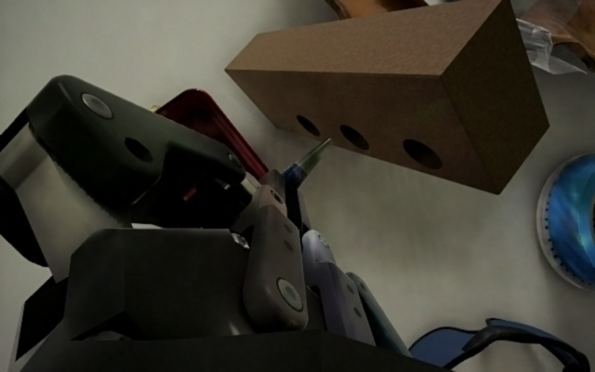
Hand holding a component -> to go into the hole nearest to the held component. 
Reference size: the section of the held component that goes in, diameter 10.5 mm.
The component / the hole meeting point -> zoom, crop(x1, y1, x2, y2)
crop(250, 80, 390, 220)
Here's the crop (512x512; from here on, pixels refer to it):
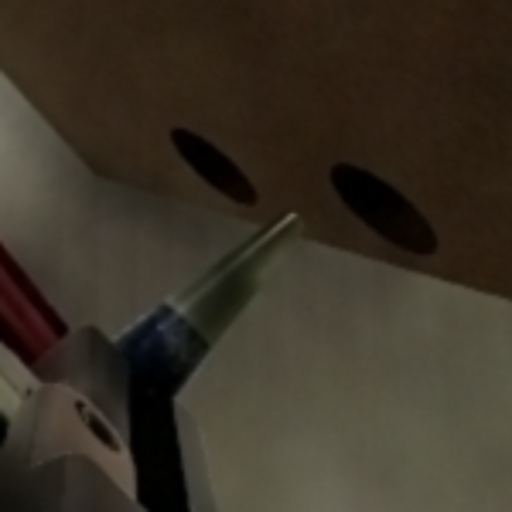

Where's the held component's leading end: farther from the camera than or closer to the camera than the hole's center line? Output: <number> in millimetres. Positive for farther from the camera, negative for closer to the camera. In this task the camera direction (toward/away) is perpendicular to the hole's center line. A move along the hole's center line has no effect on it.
2.4

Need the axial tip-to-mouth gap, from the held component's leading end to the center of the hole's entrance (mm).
6.8 mm

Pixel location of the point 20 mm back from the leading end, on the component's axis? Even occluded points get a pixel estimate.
(181, 333)

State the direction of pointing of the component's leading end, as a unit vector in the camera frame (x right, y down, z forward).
[0.70, -0.70, 0.09]

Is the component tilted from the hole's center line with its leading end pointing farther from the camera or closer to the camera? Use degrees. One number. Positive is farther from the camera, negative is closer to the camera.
-3

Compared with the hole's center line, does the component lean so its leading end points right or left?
Right

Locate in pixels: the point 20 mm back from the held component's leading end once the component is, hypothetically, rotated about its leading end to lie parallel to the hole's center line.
(192, 341)

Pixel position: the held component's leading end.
(297, 217)

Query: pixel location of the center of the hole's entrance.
(382, 209)

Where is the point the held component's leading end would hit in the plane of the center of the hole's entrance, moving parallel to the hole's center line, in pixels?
(332, 176)

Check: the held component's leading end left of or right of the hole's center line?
Left

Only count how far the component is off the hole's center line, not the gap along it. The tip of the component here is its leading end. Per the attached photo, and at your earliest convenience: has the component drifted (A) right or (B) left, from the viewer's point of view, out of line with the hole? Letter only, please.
B

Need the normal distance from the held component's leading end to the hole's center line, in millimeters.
7.7 mm
